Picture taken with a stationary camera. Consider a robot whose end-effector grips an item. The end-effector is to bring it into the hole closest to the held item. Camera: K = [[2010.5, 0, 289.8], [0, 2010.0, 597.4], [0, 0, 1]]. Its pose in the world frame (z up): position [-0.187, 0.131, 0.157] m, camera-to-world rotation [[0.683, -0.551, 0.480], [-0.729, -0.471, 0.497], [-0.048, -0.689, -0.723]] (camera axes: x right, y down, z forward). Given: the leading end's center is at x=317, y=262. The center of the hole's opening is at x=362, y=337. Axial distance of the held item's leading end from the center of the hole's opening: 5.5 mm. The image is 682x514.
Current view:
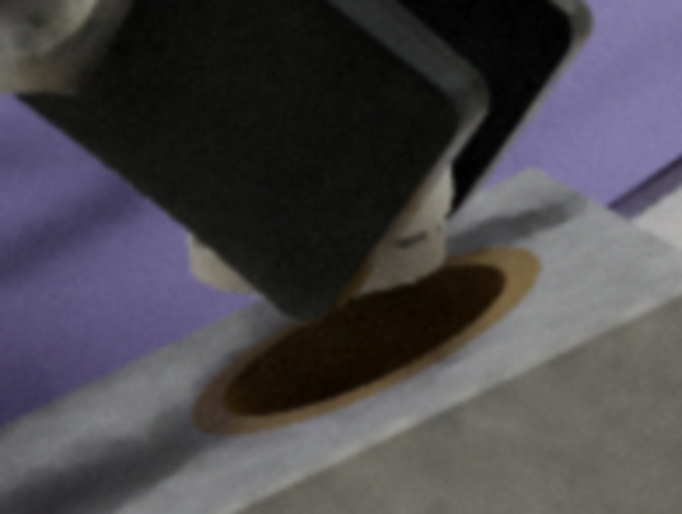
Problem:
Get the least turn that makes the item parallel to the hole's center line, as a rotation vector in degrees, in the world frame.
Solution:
[-15, -13, 8]
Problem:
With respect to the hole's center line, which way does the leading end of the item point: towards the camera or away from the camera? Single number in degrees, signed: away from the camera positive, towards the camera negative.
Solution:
+3
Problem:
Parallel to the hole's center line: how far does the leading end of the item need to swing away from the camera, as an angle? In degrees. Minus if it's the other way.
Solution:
-3
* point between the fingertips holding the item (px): x=467, y=163
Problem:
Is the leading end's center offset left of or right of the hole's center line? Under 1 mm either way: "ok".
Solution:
ok
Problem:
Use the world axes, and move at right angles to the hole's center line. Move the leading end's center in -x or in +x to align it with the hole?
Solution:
-x
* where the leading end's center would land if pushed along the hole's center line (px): x=345, y=321
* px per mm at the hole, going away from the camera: 3.4
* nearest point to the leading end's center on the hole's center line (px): x=334, y=276
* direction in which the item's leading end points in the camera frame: [0.05, 0.91, 0.42]
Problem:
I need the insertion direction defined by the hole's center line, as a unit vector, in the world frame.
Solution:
[0.00, -0.52, -0.86]
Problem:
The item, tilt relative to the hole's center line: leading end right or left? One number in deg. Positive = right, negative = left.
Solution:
-21
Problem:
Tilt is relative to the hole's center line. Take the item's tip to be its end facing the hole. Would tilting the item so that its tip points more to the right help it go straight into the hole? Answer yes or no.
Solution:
yes
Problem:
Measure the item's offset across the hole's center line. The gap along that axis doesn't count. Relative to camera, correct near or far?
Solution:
Near
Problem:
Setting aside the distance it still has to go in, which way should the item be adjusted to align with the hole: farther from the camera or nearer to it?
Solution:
Nearer
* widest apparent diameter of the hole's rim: 310 px
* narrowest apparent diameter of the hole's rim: 83 px
